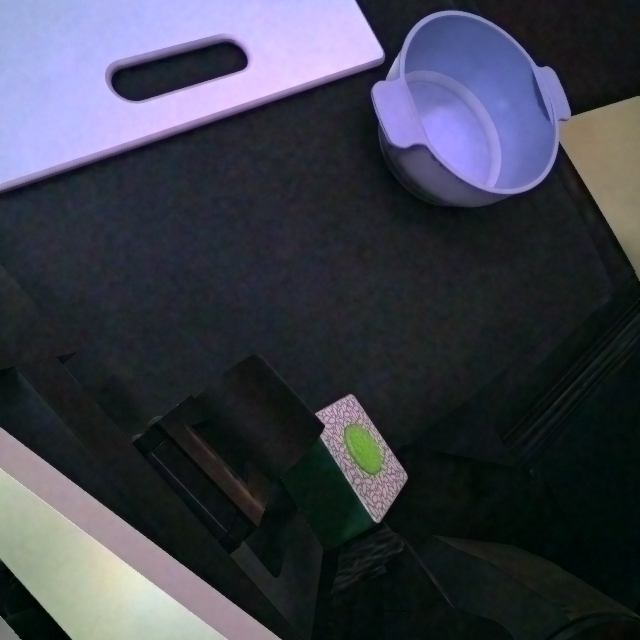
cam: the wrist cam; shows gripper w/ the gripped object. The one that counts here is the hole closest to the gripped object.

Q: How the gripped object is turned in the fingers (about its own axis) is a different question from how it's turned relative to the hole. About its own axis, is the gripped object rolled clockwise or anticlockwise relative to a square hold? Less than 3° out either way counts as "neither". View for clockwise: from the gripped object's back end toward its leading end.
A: Clockwise
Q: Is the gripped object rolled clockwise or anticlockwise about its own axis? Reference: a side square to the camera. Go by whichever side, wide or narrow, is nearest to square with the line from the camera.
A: Anticlockwise
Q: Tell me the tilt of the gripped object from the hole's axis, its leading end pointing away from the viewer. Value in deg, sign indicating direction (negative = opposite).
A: 11.0
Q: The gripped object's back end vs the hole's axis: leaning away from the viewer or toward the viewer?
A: Toward
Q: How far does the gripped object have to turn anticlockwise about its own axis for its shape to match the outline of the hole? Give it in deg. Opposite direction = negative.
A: 18.4
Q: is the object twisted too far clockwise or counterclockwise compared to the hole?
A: clockwise
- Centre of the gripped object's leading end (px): [318, 478]
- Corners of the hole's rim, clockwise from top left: [240, 427], [298, 502], [278, 583], [201, 487]
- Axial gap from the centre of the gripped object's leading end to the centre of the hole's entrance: 25.0 mm
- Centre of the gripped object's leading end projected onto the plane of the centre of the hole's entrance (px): [264, 510]
